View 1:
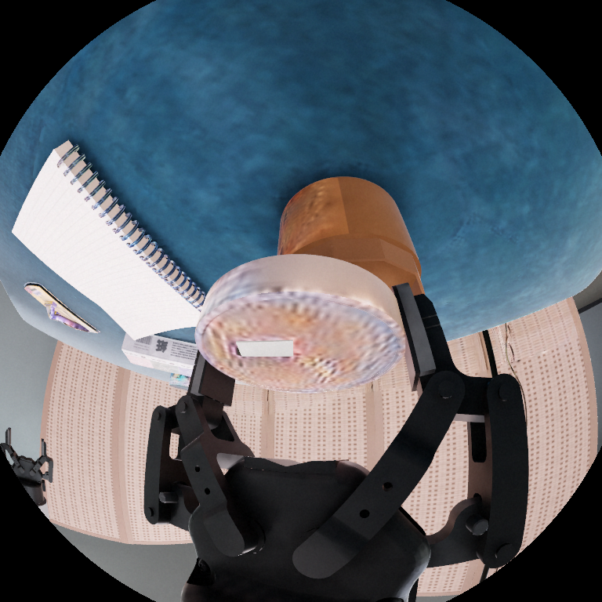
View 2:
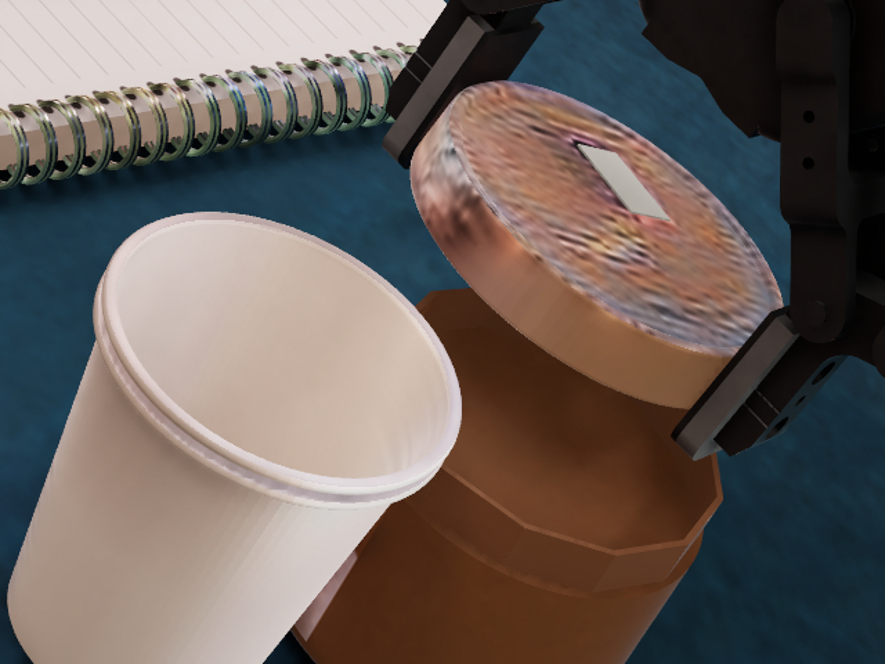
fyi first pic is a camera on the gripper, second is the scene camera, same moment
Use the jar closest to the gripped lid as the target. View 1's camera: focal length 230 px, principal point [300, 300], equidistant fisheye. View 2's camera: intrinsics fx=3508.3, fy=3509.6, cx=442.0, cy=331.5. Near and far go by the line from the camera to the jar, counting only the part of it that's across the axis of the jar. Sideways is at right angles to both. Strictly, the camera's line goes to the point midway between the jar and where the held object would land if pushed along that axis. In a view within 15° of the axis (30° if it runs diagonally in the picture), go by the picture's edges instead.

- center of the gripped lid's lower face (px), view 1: [301, 331]
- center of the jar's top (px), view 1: [351, 307]
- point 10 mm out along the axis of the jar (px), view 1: [353, 325]
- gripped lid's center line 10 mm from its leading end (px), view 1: [300, 352]
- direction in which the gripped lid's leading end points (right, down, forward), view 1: [0.04, -0.76, 0.64]
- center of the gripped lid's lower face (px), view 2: [579, 267]
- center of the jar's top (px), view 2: [557, 415]
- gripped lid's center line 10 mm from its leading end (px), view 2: [606, 232]
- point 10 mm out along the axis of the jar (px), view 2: [579, 381]
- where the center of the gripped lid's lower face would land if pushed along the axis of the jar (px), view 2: [542, 327]
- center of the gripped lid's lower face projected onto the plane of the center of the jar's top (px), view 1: [301, 296]
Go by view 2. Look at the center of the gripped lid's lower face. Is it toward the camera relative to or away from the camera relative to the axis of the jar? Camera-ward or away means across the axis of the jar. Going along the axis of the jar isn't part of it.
away
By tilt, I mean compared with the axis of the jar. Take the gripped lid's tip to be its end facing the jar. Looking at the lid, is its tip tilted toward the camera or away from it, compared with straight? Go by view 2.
toward
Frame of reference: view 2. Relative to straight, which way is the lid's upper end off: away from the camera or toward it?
Its upper end is off away from the camera.
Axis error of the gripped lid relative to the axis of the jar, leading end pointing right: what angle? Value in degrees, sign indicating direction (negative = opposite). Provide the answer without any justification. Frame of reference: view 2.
-5
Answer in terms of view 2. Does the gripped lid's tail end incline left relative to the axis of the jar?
no
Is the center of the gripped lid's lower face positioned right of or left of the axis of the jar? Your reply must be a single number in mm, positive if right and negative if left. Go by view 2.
-12.3
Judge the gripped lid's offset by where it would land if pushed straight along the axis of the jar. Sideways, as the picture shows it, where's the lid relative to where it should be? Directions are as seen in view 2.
Too far left
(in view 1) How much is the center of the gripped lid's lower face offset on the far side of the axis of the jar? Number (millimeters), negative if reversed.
-13.2
